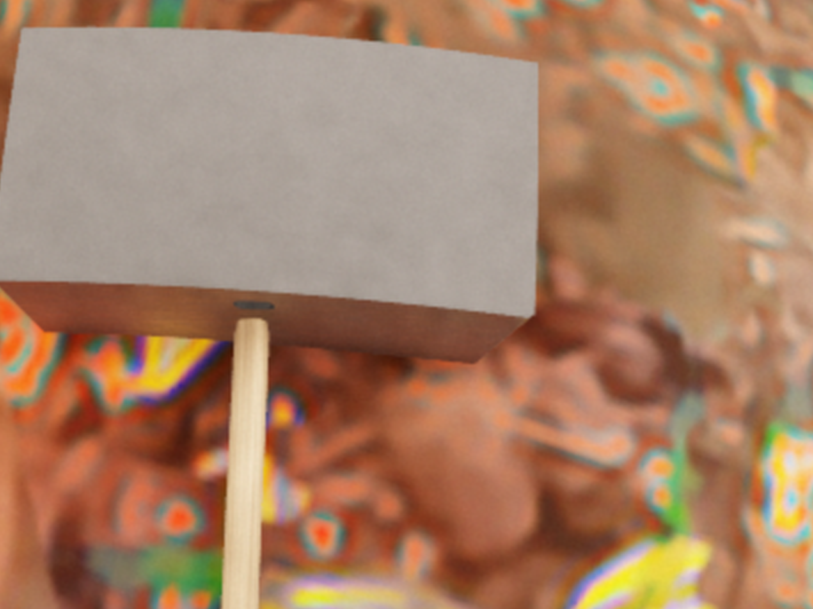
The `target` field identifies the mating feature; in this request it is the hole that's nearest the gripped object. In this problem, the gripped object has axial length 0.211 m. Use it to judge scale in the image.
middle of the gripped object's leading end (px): [252, 322]
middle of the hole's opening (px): [254, 305]
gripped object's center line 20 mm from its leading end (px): [246, 452]

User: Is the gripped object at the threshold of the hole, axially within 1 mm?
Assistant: yes
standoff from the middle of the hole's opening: 0.8 mm
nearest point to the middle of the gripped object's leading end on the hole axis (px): [253, 311]
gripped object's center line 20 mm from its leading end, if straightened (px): [242, 454]
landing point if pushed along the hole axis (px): [252, 317]

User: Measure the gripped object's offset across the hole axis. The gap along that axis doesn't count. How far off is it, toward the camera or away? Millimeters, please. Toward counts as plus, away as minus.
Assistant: -7.8 mm

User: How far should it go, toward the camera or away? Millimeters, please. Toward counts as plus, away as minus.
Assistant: +7.8 mm

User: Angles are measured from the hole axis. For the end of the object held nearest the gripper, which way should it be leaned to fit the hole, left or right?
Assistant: left
